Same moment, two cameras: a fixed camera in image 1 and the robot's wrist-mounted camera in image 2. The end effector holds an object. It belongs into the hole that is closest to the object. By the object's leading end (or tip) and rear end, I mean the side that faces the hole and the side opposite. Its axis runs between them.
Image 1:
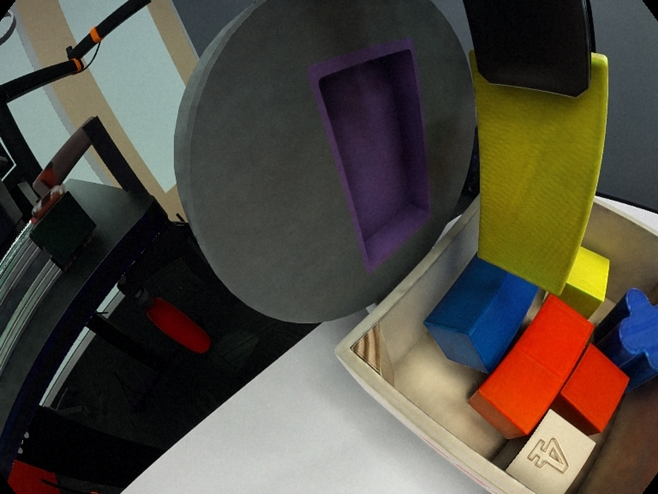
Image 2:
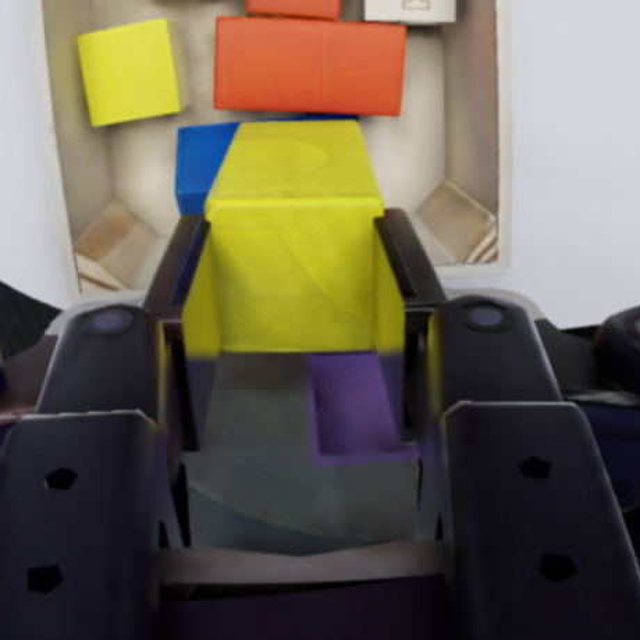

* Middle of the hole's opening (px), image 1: (391, 164)
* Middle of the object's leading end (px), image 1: (499, 151)
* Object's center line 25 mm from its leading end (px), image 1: (583, 175)
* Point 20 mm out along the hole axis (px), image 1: (449, 185)
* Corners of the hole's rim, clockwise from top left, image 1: (316, 78), (410, 48), (428, 214), (369, 266)
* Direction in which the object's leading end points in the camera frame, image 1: [-0.56, -0.37, 0.74]
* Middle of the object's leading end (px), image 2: (299, 282)
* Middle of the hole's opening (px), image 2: (382, 375)
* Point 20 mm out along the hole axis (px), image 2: (384, 297)
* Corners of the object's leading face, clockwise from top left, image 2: (244, 232), (358, 230), (379, 354), (216, 355)
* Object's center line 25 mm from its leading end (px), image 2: (297, 170)
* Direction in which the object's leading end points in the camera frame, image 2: [0.01, 0.91, 0.41]
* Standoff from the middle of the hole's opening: 26 mm
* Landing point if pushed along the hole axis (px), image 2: (302, 386)
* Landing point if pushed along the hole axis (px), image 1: (427, 130)
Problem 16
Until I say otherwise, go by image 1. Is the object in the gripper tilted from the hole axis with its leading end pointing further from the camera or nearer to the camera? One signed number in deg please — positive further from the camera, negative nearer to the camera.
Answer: 3
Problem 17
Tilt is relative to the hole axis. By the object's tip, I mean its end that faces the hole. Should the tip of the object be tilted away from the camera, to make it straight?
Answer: No
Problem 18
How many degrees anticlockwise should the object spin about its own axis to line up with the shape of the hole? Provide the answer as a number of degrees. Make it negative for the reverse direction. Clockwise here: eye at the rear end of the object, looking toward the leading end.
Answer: 3
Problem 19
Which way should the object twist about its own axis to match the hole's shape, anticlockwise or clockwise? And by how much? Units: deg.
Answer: Anticlockwise, 3°
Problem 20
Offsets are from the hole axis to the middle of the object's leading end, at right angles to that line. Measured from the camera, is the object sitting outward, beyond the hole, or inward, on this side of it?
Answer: Outward
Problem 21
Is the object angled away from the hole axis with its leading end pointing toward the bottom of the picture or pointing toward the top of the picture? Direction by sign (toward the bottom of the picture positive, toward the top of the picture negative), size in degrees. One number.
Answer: 5
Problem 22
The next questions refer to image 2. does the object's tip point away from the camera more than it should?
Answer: yes
